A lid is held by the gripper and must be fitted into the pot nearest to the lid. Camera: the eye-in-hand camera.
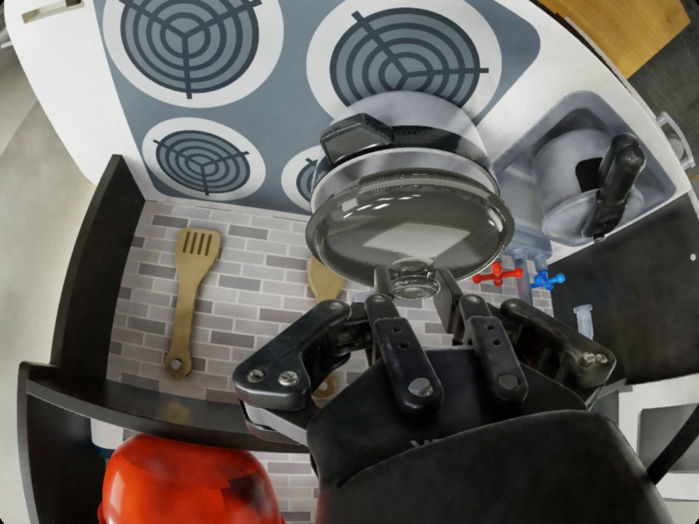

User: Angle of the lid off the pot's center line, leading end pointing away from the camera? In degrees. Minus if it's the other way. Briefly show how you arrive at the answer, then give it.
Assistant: If it were straight, the lid would be seen about 63° from end-on
It's seen about 59° from end-on
Its tail end leans 63 - 59 = 4° nearer to the camera, so its leading end points further from the camera
Answer: 4
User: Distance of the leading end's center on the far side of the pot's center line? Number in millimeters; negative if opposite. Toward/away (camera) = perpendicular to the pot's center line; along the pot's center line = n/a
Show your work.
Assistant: Leading end at [410, 231], pot at [405, 212]
Gap along the axis ≈ 18.0 mm
Pushed straight in, it lands at [408, 205]
Its miss has a component of 6.8 px nearer to the camera
Scale that way ≈ 0.8 px/mm
Offset = 6.8 / 0.8 = 8.5 mm
Answer: -8.5
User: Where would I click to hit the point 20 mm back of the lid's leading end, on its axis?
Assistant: [411, 261]
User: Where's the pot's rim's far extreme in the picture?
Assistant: [408, 248]
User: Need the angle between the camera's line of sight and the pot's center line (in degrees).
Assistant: 60
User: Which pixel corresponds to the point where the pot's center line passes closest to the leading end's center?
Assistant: [407, 237]
